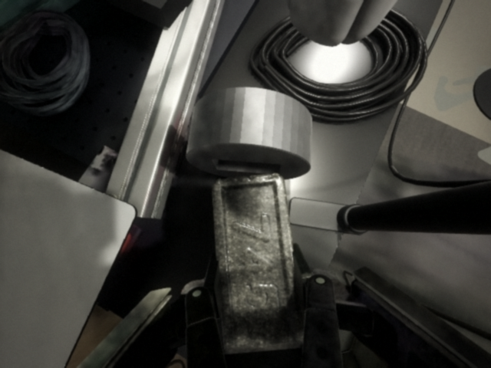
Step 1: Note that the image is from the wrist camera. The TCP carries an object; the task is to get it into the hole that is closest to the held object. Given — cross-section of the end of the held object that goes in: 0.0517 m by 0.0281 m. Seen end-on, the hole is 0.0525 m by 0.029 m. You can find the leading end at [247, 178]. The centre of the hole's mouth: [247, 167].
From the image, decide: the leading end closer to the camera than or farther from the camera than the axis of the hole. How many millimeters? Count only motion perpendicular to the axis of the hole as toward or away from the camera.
Unclear from this view: probably between 5.0 mm closer and 7.0 mm farther. A closer look or another angle would help.

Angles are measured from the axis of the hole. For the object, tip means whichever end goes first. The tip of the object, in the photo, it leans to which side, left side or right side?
left

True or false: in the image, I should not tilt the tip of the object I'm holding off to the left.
True
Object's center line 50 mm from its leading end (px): [254, 247]
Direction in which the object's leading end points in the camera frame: [-0.10, -0.97, 0.20]
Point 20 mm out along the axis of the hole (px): [245, 193]
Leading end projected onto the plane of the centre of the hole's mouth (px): [248, 166]
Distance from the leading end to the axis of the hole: 2.1 mm
